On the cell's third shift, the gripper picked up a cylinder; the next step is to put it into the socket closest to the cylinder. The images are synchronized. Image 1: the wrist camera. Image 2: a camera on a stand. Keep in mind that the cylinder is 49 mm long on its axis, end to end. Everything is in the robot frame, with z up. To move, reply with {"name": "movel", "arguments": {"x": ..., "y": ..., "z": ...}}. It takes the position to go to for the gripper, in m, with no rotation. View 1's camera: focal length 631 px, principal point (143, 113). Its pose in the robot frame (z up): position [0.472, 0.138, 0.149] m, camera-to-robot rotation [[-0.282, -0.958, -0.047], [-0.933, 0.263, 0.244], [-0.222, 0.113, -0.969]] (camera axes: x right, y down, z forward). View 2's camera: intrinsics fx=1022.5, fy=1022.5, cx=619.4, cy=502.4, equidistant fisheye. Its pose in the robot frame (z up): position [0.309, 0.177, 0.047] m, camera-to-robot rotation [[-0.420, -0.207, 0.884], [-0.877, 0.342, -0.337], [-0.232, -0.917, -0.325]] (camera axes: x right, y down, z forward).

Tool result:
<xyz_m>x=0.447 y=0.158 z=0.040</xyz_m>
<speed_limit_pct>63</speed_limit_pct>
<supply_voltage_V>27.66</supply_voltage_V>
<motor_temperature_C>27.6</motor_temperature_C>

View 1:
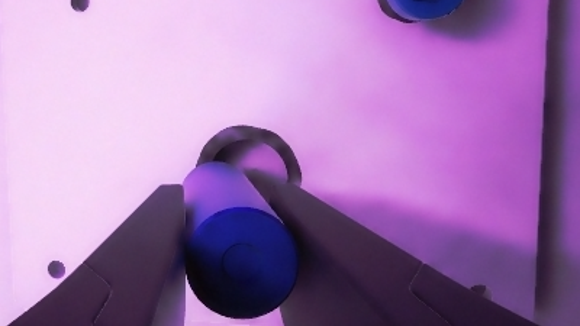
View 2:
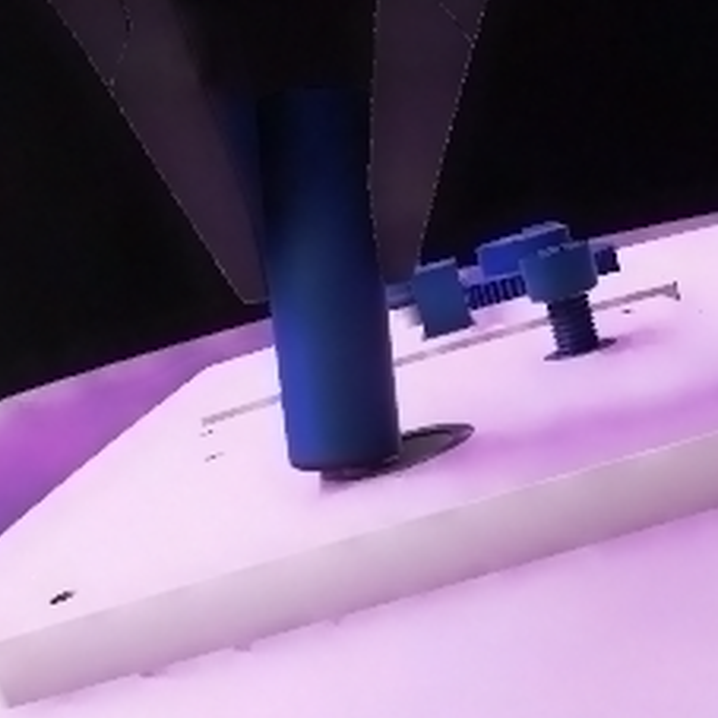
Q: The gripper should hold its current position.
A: {"name": "movel", "arguments": {"x": 0.447, "y": 0.158, "z": 0.040}}
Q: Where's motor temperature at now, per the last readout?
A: 27.6 C
